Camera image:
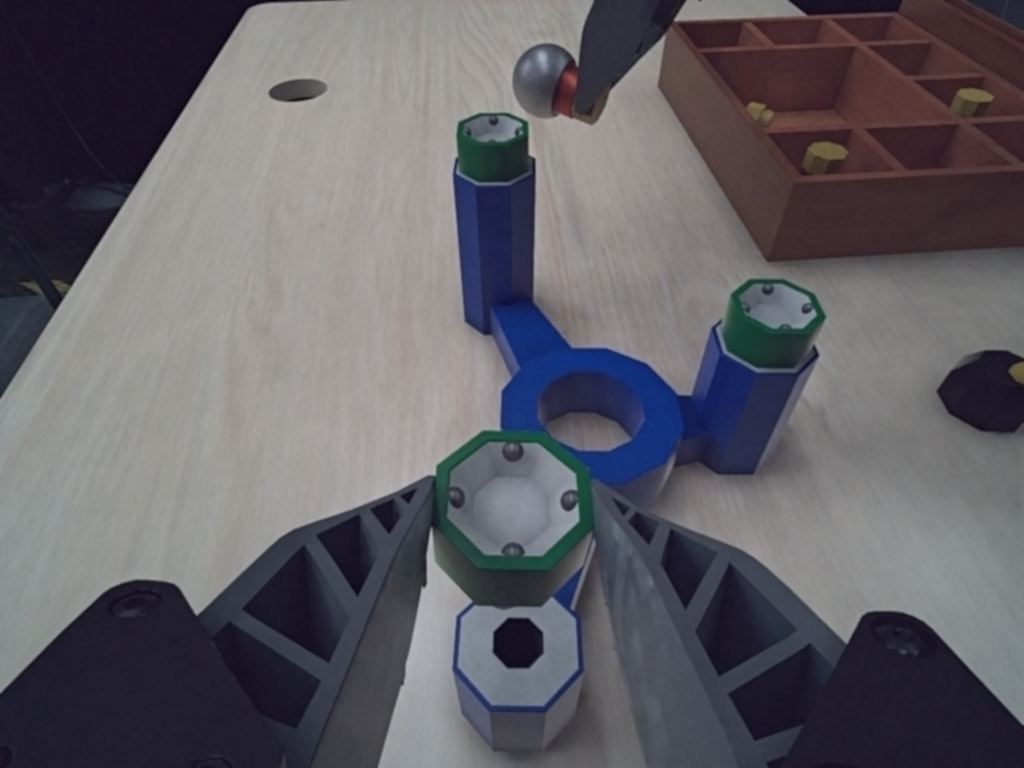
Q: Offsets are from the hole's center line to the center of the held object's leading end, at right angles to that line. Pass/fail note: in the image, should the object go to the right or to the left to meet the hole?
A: To the right

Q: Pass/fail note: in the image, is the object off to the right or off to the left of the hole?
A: Off to the left

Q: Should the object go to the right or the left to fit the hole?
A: It should go to the right.

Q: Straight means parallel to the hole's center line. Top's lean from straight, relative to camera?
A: 3° toward the camera.

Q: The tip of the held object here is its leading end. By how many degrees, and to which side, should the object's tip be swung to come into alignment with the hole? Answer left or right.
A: 3 degrees, right
